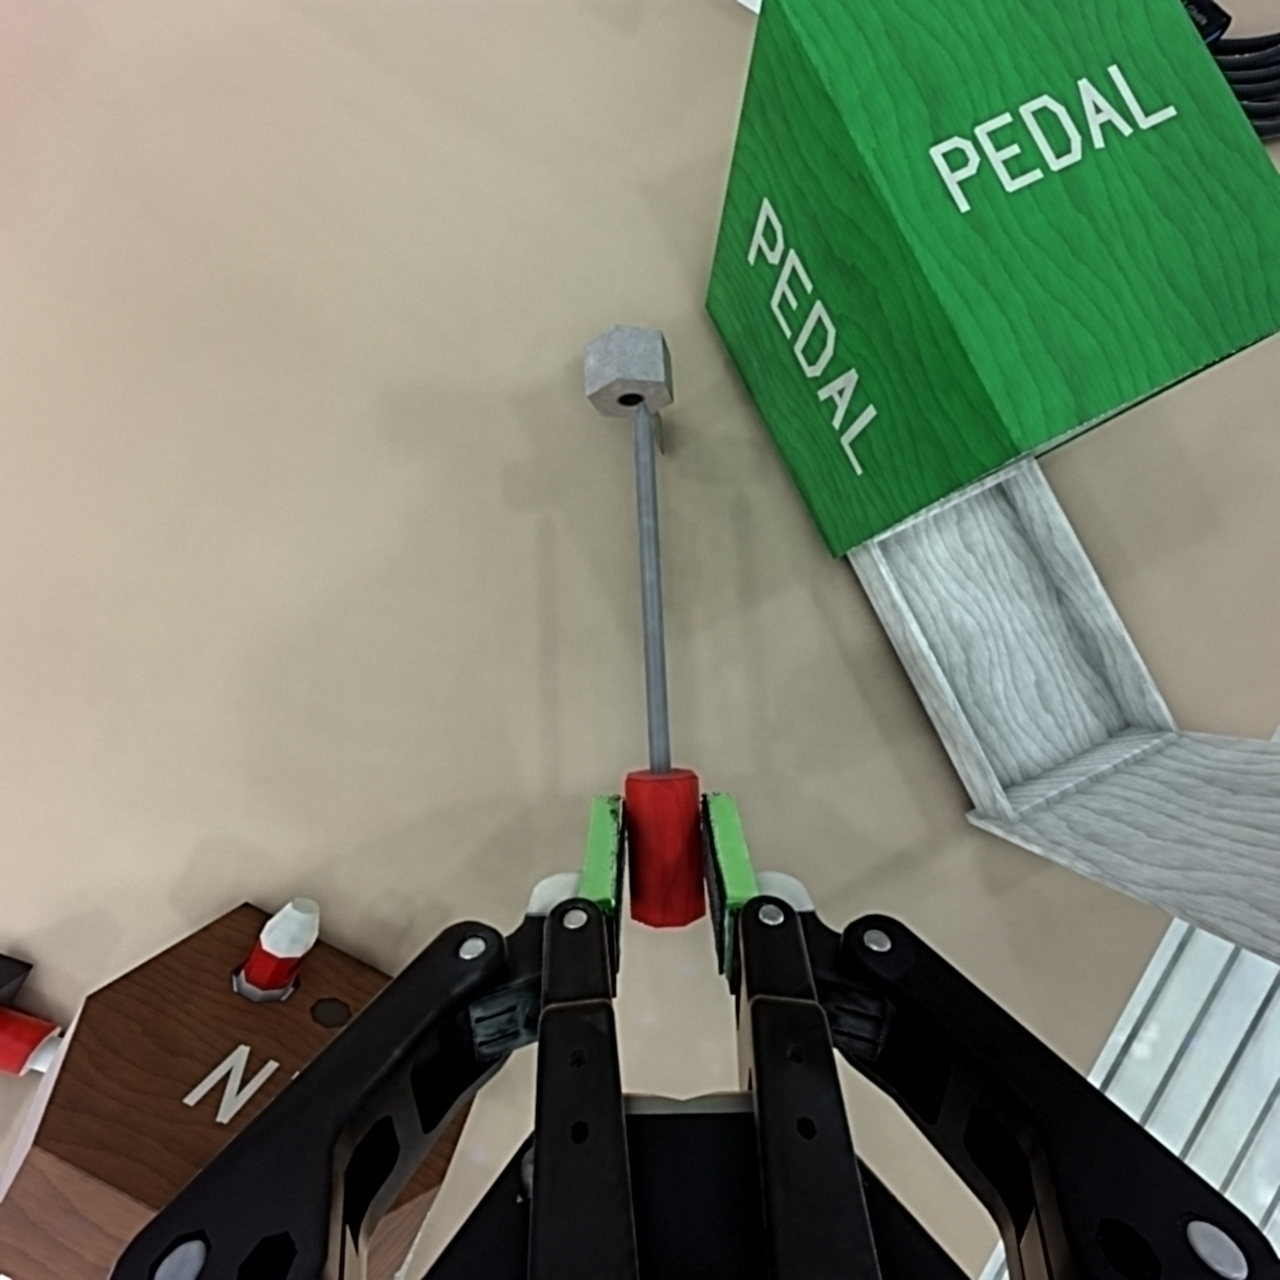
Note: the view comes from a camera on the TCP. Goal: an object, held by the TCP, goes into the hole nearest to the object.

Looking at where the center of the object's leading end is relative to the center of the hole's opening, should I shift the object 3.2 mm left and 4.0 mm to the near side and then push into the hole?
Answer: No. That move goes the wrong way. Move the object 3.2 mm left and 4.0 mm to the far side. Then slide it straight in.
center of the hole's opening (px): (630, 399)
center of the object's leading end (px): (642, 403)
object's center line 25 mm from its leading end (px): (646, 486)
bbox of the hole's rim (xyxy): [619, 394, 642, 405]
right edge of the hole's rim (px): (642, 399)
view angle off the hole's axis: 63°
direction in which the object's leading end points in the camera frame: [-0.05, -1.00, 0.08]
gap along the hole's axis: 3.3 mm
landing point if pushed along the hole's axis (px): (641, 392)
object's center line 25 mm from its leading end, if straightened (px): (647, 487)
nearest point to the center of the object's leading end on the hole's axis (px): (631, 410)
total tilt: 2°
